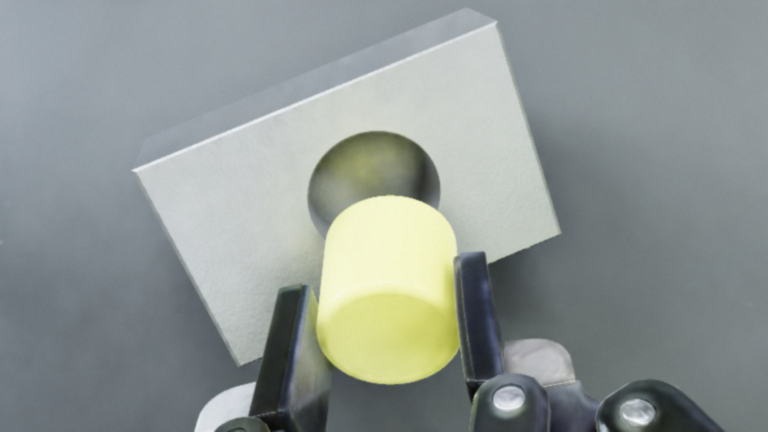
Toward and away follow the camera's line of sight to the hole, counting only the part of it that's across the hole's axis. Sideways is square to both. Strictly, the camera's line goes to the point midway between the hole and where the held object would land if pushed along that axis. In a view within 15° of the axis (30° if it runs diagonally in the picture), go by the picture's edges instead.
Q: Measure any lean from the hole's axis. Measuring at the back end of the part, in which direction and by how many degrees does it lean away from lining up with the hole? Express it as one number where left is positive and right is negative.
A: +15°

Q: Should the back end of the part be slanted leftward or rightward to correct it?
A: It should be slanted rightward.

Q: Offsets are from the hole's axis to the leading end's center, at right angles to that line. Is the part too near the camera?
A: No

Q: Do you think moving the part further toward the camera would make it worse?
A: No

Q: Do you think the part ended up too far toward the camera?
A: No

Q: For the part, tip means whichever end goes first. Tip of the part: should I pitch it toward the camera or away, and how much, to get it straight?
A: Away, 11°

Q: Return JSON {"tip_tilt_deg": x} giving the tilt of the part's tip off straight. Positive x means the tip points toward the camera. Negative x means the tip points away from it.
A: {"tip_tilt_deg": 11}
